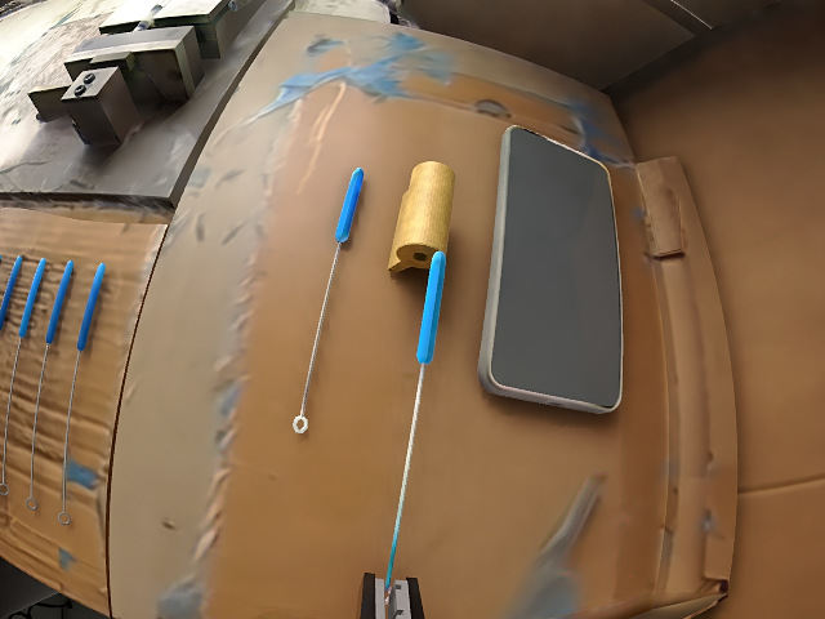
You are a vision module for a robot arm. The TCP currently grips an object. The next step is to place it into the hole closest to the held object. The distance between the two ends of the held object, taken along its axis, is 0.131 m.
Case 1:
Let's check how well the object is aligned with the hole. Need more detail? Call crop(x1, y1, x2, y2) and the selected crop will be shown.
crop(370, 190, 500, 320)
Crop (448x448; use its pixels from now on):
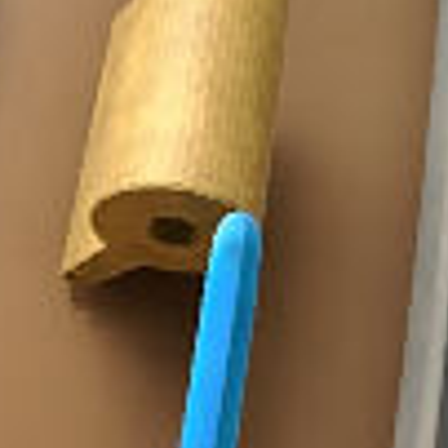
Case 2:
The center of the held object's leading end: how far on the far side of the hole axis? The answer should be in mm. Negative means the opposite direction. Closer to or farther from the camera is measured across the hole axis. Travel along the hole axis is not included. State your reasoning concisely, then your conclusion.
Leading end at (241, 217), hole at (174, 232)
Gap along the axis ≈ 1.4 mm
Pushed straight in, it lands at (242, 207)
Its miss has a component of 34.8 px nearer to the camera
Scale that way ≈ 4.15 px/mm
Offset = 34.8 / 4.15 = 8.4 mm
Answer: -8.4
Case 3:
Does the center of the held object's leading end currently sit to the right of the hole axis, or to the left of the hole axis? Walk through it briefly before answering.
Leading end at (241, 217), hole at (174, 232)
Gap along the axis ≈ 1.4 mm
Pushed straight in, it lands at (242, 207)
Its miss has a component of 64.2 px to the right
Scale that way ≈ 8.49 px/mm
Offset = 64.2 / 8.49 = 7.6 mm
Answer: Right
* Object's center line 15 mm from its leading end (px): (224, 333)
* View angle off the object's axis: 58 degrees
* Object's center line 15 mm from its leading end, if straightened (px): (224, 335)
